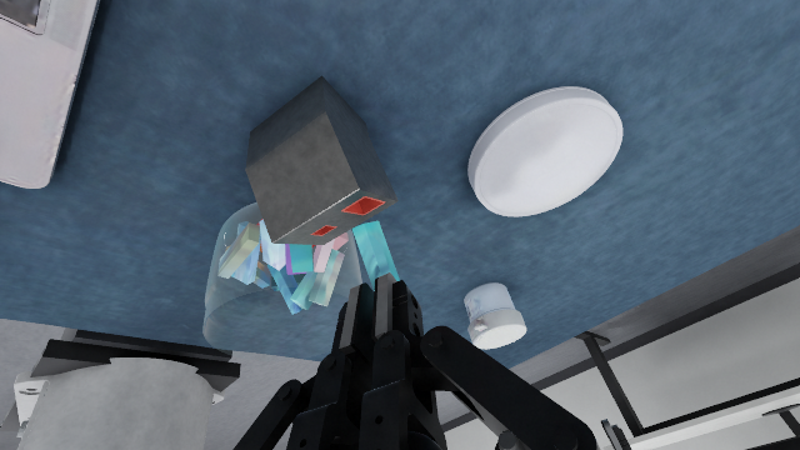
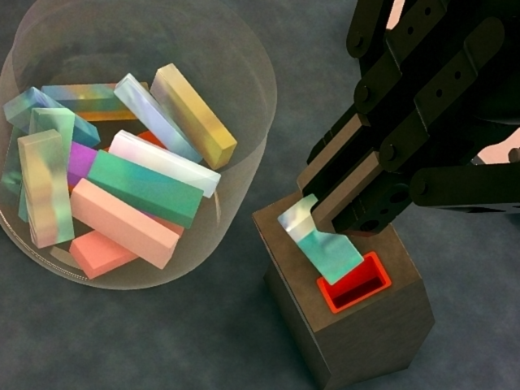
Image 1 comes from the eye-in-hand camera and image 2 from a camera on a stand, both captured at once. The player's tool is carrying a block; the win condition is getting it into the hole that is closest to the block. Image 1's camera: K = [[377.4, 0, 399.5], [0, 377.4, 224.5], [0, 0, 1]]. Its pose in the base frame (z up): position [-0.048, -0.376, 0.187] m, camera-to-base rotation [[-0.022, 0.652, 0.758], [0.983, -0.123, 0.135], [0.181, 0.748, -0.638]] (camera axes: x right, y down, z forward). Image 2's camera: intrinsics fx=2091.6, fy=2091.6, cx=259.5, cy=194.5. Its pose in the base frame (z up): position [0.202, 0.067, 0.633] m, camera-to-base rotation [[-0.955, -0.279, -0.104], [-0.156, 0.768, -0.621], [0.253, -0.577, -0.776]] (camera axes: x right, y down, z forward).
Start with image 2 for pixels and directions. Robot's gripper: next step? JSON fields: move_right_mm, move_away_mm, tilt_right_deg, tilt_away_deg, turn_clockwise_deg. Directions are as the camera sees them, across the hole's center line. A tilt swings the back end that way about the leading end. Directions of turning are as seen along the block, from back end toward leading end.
{"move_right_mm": 1.6, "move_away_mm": -3.6, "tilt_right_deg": 10, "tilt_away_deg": -7, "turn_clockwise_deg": 8}
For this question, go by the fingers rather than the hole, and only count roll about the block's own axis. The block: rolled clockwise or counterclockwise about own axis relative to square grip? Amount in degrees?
counterclockwise, 14°
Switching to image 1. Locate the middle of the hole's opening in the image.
(364, 206)
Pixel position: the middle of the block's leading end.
(365, 224)
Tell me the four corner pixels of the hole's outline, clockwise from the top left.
(343, 210), (364, 197), (383, 202), (363, 214)
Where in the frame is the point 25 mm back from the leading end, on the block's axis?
(382, 272)
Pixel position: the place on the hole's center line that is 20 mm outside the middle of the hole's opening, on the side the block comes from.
(380, 243)
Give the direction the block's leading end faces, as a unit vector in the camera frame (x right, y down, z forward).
[-0.34, -0.94, 0.05]
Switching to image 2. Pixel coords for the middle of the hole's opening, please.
(353, 282)
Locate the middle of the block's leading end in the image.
(342, 266)
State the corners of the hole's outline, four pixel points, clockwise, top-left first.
(321, 280), (371, 255), (386, 283), (336, 309)
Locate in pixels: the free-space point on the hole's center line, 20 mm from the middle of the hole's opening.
(345, 259)
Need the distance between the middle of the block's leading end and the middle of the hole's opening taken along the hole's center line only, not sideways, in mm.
8 mm
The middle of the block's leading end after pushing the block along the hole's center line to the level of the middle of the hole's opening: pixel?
(346, 275)
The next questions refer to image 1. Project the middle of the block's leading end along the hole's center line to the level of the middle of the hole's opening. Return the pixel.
(359, 210)
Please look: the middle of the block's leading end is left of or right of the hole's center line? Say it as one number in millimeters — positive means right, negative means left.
-3
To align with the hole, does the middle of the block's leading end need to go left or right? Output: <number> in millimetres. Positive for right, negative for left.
+3
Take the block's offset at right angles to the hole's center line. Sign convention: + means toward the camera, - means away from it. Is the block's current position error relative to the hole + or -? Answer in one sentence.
The error is -.
